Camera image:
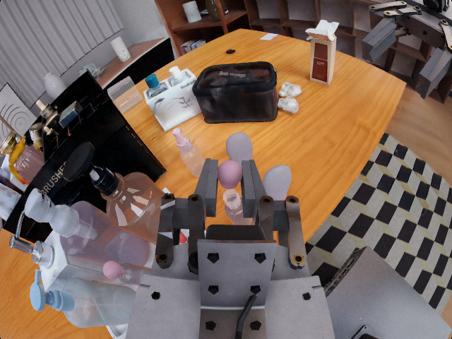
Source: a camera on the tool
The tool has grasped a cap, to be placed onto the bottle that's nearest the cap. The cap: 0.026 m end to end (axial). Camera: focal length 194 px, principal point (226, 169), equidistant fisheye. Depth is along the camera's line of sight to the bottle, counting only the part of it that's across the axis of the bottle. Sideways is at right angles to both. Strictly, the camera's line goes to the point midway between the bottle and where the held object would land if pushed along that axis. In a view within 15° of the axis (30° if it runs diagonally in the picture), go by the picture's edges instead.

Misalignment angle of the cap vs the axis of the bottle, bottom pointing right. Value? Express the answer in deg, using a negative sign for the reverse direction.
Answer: -16.4
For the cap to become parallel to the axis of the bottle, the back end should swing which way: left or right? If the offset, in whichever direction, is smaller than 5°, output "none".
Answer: left
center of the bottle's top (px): (230, 195)
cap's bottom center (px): (229, 181)
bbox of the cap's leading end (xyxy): [219, 174, 238, 189]
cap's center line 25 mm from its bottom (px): (230, 164)
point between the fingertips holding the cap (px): (229, 169)
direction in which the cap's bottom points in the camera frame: [-0.03, 0.66, 0.75]
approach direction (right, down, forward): [0.22, 0.53, 0.82]
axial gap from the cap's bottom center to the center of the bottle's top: 29.4 mm
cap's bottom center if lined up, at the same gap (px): (224, 183)
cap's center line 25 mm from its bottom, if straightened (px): (223, 168)
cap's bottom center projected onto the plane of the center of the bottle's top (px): (234, 193)
